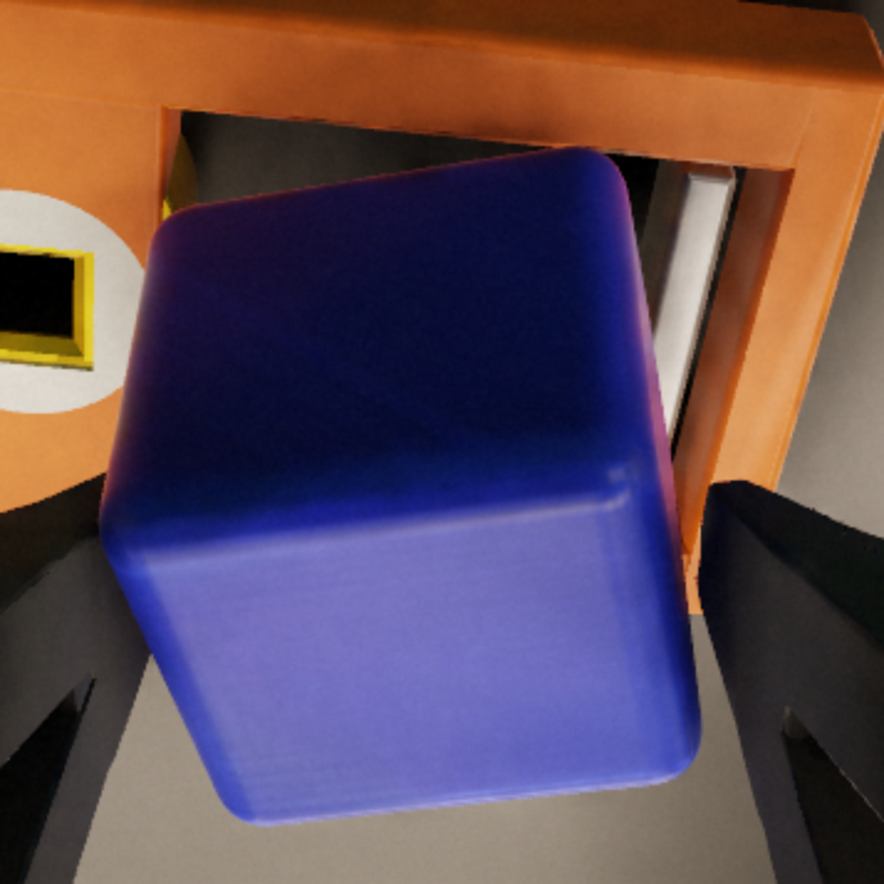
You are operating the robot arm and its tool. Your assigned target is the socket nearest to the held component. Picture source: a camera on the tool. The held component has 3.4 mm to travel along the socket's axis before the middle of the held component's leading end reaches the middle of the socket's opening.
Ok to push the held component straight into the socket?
Not yet. Swing the held component's tail end 5.7° toward the viewer, pivoting on its leading end. Roll it 17.8° clockwise, as seen from its tail end. Shift the held component 0.24 cm to the right and 0.42 cm away from the viewer. Then push it straight in.
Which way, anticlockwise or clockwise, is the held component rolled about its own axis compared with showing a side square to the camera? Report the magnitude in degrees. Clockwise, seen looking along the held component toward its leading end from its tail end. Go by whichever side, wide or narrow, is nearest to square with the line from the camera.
anticlockwise, 12.1°
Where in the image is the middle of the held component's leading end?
(421, 331)
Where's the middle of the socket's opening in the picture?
(446, 348)
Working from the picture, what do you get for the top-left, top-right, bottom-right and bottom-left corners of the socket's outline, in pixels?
(161, 106), (790, 170), (688, 552), (148, 501)
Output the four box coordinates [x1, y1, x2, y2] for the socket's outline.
[148, 106, 790, 552]
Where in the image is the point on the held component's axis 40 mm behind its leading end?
(416, 670)
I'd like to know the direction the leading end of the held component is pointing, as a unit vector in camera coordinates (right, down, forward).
[0.03, -0.69, 0.72]
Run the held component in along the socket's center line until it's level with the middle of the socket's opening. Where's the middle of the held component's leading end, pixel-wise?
(421, 311)
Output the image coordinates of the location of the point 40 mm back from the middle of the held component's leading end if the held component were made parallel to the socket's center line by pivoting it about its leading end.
(417, 635)
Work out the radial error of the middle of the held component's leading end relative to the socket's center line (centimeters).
0.48 cm
